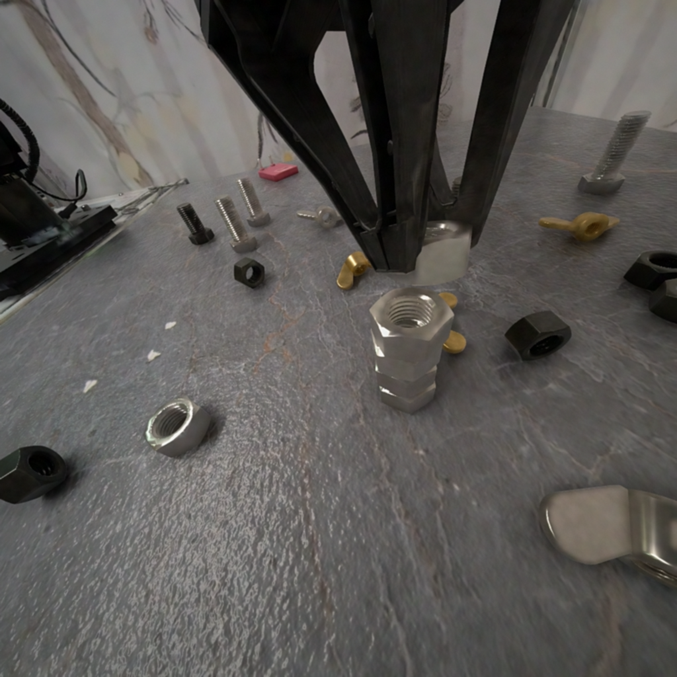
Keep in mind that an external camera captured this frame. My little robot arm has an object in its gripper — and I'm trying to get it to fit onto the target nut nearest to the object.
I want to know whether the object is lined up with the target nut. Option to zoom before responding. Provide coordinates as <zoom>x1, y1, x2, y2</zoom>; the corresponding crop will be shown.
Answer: <zoom>360, 210, 550, 400</zoom>
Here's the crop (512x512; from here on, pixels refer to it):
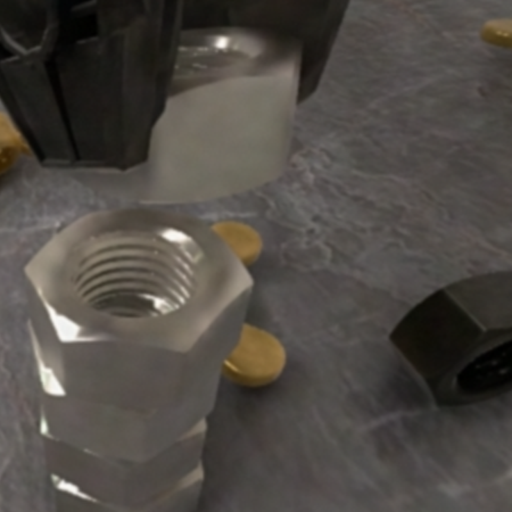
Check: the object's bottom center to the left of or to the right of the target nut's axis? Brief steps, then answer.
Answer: Bottom at [179, 164], target nut at [133, 265]
Gap along the axis ≈ 6.1 mm
Pushed straight on, it lands at [175, 205]
Its miss has a component of 36.7 px to the right
Scale that way ≈ 8.4 px/mm
Offset = 36.7 / 8.4 = 4.4 mm
Answer: right
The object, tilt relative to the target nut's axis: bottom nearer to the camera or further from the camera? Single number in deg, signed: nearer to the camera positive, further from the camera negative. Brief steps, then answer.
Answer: If it were straight, the object would be seen about 56° from end-on
It's seen about 68° from end-on
Its upper end leans 68 - 56 = 12° further from the camera, so its bottom points nearer to the camera
Answer: 12
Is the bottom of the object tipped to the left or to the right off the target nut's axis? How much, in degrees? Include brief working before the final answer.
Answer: Bottom at [179, 164]
10 mm back along its center line: [180, 80]
If it were straight, that would be at [187, 88]
The difference has a component of 6.6 px to the left
At about 9.41 px/mm, that's 6.6 / 9.41 = 0.7 mm
Its upper end leans asin(0.7 / 10) = 4° that way, so its bottom points to the right
Answer: right, 4°
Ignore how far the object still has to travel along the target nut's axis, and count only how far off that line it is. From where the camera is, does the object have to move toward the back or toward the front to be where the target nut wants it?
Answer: front
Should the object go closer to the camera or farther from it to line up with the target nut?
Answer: Closer
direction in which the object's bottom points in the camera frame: [0.18, 0.81, 0.56]
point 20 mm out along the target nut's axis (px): [141, 113]
